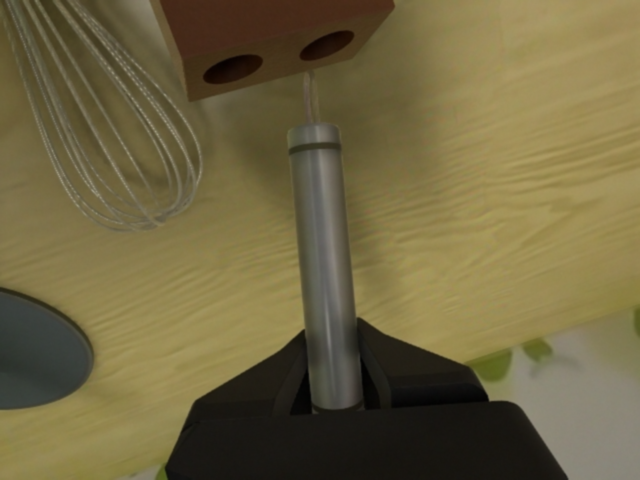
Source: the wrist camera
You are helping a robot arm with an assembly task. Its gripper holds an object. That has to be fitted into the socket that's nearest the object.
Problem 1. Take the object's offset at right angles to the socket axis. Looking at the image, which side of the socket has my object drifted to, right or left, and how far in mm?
Left, 8.8 mm
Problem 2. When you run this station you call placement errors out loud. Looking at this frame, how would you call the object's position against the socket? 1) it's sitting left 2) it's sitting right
1
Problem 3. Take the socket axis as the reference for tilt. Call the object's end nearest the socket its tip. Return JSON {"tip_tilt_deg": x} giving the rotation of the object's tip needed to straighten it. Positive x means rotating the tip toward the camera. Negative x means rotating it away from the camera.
{"tip_tilt_deg": 7}
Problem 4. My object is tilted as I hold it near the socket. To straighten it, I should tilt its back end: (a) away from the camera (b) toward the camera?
a
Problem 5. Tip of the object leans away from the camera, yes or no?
Yes
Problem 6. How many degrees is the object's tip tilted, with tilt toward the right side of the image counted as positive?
14°
